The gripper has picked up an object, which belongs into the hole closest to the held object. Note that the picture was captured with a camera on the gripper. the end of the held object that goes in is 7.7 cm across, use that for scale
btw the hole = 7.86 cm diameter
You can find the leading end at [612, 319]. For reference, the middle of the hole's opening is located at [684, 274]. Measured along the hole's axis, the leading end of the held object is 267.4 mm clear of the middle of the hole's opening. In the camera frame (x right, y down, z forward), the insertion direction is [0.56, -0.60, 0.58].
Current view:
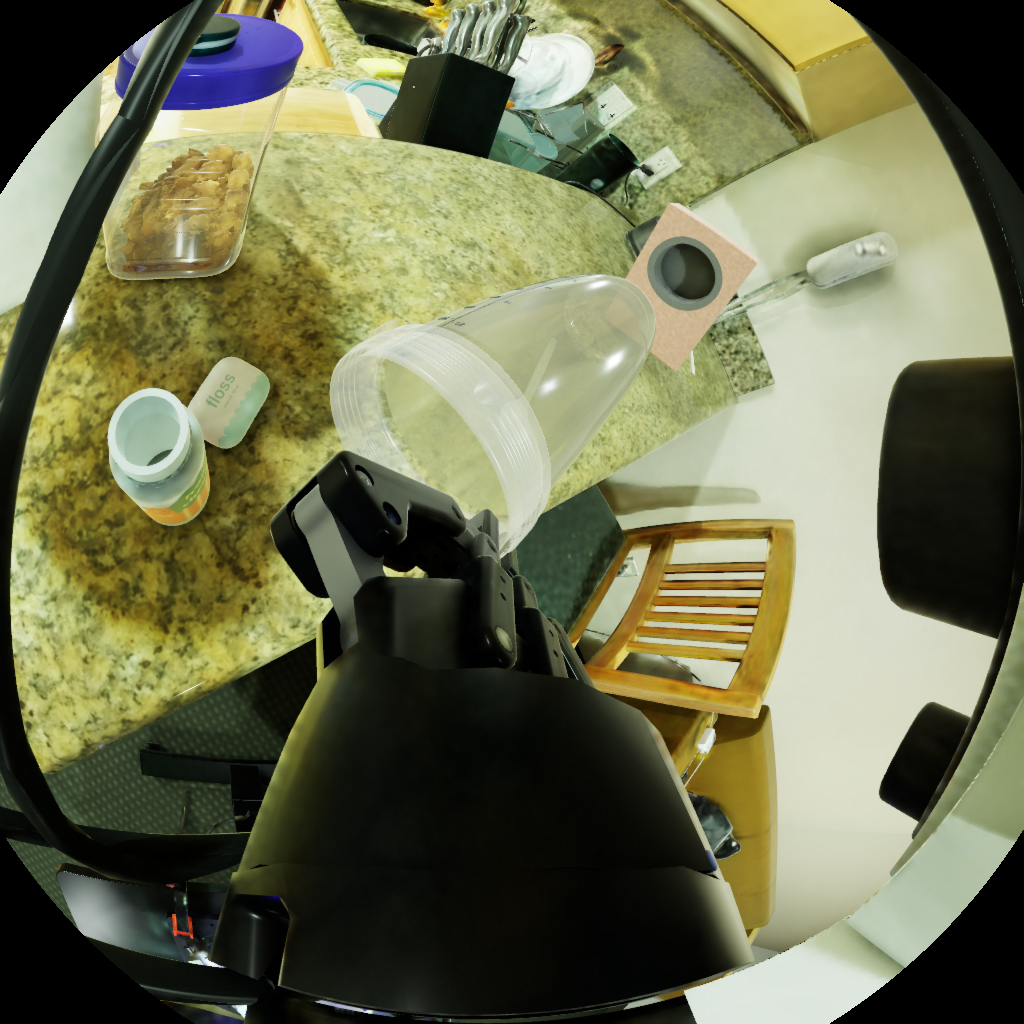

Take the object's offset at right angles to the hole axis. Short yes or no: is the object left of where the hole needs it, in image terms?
No
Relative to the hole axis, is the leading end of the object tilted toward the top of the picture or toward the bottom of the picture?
Up
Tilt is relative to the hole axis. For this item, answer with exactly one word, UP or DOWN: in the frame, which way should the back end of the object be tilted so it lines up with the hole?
UP
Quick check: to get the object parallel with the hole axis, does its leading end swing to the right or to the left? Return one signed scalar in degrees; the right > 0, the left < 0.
-1
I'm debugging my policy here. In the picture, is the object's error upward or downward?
Upward
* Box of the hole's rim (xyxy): [654, 243, 714, 303]
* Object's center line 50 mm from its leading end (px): [579, 341]
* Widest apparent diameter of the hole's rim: 63 px
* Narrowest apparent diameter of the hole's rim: 56 px
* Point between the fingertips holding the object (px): [483, 537]
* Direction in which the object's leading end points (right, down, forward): [0.58, -0.61, 0.54]
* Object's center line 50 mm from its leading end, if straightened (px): [581, 339]
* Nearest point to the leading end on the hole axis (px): [600, 323]
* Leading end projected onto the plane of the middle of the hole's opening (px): [691, 271]
